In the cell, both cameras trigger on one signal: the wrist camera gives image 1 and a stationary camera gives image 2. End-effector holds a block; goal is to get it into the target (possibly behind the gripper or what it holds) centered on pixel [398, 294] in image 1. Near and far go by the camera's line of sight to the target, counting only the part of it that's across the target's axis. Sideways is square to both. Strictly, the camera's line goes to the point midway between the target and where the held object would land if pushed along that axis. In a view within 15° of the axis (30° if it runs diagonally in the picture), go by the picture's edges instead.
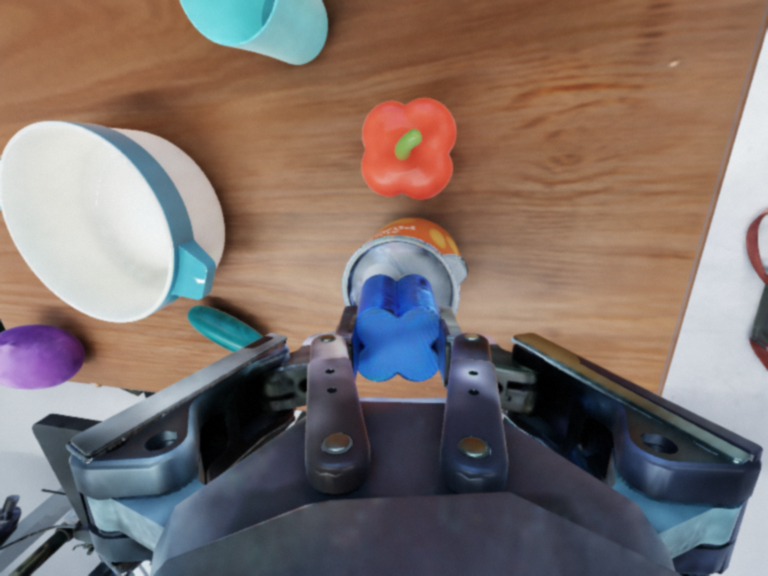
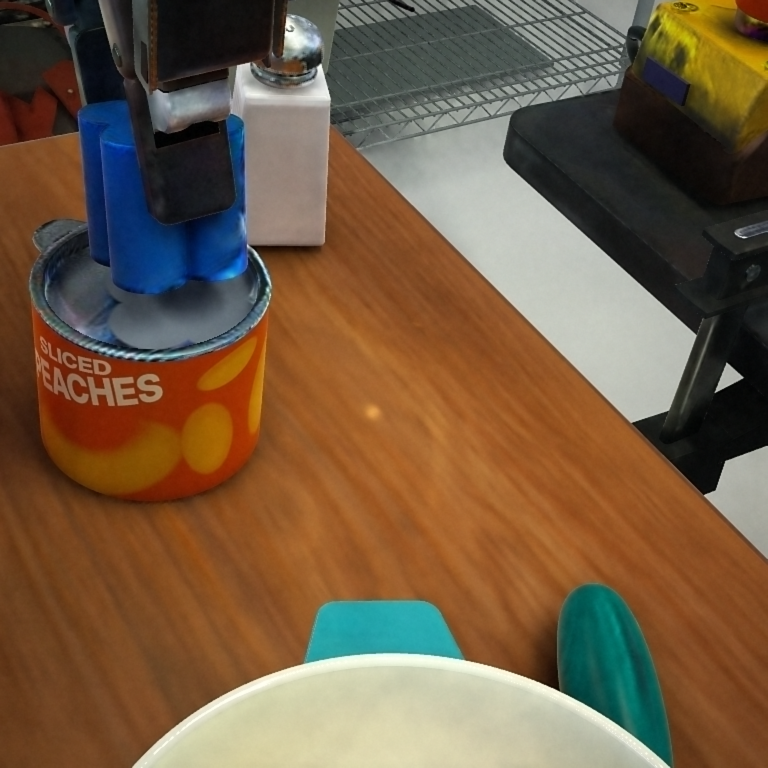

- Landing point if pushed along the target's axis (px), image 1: [398, 302]
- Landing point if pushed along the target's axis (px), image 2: [168, 276]
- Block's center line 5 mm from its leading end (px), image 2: [167, 242]
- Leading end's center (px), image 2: [168, 259]
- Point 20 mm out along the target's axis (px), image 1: [390, 309]
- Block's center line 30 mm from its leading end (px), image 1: [397, 334]
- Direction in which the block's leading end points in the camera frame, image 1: [0.02, -0.38, 0.92]
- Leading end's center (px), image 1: [396, 306]
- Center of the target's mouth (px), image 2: [152, 279]

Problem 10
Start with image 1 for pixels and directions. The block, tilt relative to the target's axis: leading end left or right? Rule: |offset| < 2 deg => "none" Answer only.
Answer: Left

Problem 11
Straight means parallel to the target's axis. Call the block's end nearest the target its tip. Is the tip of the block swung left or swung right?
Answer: It's swung left.
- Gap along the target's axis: 5.5 mm
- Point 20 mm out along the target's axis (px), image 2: [152, 218]

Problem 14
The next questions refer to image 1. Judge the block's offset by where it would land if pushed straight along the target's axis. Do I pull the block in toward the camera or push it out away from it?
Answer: Pull it in toward the camera, 4.3 mm.

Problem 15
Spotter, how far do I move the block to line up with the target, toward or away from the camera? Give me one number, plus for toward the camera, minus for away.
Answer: +4.3 mm

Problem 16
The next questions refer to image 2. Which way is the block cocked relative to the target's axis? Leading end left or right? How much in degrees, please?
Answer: Right, 4 deg

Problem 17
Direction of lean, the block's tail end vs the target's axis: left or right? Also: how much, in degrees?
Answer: Left, 4 deg

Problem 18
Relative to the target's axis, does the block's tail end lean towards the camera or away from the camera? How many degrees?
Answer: Away, 11 deg

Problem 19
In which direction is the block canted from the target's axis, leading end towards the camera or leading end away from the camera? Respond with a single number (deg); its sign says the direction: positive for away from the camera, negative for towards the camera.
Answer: -11
